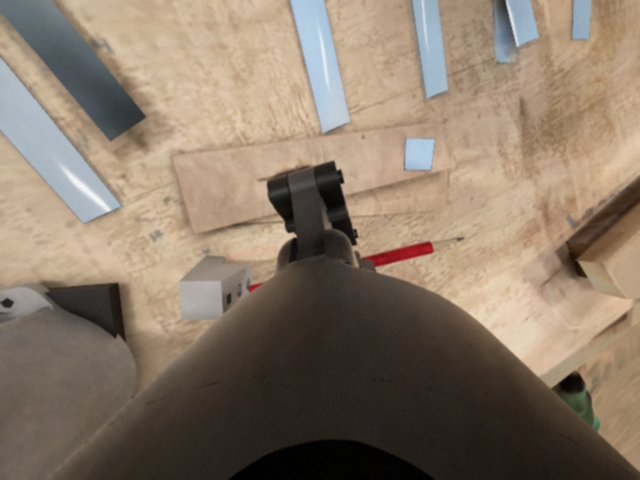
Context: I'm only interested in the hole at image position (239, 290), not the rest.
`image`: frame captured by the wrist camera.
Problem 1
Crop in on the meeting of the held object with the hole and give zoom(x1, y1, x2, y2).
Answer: zoom(180, 240, 280, 340)
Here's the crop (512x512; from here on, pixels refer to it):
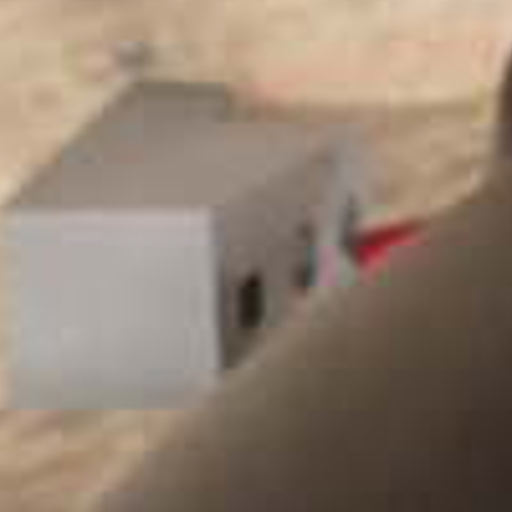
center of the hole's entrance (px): [305, 259]
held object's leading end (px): [364, 265]
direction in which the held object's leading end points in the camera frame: [-0.96, 0.25, 0.09]
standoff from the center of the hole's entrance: 0.0120 m
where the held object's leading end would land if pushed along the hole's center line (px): [286, 266]
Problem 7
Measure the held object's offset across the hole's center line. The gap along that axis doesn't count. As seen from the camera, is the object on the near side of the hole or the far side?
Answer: near
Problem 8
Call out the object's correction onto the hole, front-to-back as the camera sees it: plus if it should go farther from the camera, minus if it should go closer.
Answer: +7.6 mm
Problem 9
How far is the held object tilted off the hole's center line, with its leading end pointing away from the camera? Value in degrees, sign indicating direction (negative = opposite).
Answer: 5
